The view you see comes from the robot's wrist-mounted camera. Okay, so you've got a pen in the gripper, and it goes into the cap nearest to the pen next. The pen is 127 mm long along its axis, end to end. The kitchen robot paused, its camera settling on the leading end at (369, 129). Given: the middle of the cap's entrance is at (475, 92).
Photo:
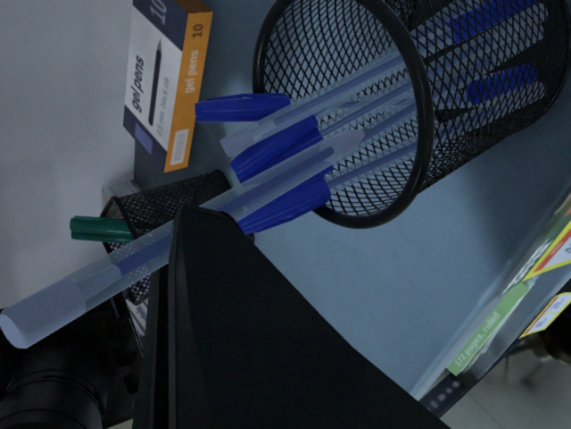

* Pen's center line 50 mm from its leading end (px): (281, 178)
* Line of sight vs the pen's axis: 32°
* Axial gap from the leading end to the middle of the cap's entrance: 58.8 mm
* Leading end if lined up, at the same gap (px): (370, 129)
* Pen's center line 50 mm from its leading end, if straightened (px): (246, 172)
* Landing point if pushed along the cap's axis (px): (473, 91)
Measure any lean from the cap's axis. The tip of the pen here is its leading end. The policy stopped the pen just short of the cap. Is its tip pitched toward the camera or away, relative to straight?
Its tip is pitched away from the camera.
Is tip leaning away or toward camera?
away
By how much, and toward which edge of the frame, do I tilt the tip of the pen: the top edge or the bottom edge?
5° toward the bottom edge
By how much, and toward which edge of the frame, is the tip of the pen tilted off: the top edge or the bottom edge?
5° toward the top edge
